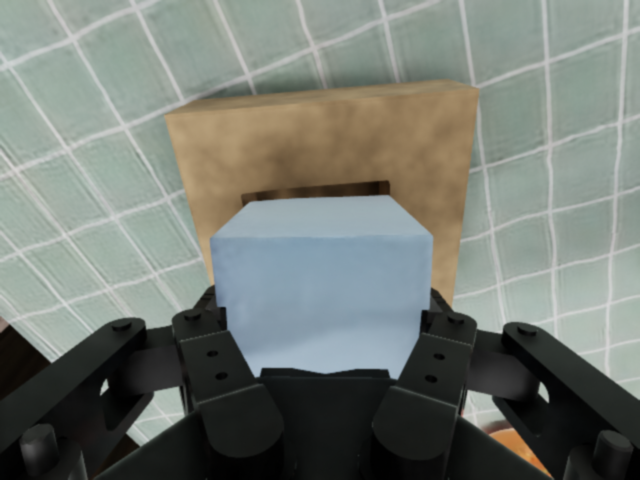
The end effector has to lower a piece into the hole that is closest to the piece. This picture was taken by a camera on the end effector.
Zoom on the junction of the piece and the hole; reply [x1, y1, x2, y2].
[110, 90, 450, 430]
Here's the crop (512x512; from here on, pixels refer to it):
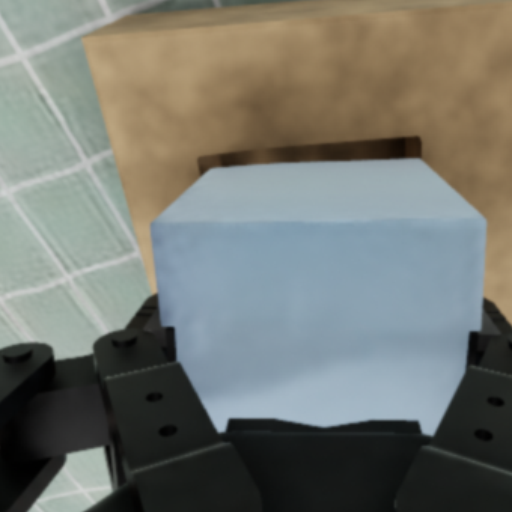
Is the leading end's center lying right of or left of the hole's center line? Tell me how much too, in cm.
0.0 cm
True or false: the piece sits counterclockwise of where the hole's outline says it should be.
False.
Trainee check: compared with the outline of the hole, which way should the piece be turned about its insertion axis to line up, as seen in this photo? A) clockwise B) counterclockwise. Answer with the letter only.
B
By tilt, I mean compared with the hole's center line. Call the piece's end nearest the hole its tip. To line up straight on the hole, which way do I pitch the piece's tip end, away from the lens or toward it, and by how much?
Toward the lens, 14°
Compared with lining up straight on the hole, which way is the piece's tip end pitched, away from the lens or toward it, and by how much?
Away from the lens, 14°
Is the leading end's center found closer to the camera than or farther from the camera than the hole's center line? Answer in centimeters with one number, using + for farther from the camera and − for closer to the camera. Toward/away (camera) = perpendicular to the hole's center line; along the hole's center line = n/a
0.0
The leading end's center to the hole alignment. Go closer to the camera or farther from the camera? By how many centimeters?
0.0 cm
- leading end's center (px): (318, 265)
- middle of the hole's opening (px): (317, 245)
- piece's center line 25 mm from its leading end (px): (318, 294)
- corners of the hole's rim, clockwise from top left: (195, 152), (422, 135), (418, 321), (231, 333)
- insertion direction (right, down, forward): [-0.01, -0.49, 0.87]
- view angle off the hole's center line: 31 degrees
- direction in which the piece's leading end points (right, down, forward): [0.00, -0.27, 0.96]
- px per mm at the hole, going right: 2.8
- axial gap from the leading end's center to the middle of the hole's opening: 1.3 cm
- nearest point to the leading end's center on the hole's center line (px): (317, 265)
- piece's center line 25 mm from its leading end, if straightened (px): (318, 311)
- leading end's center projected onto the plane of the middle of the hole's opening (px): (317, 245)
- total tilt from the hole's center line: 14 degrees
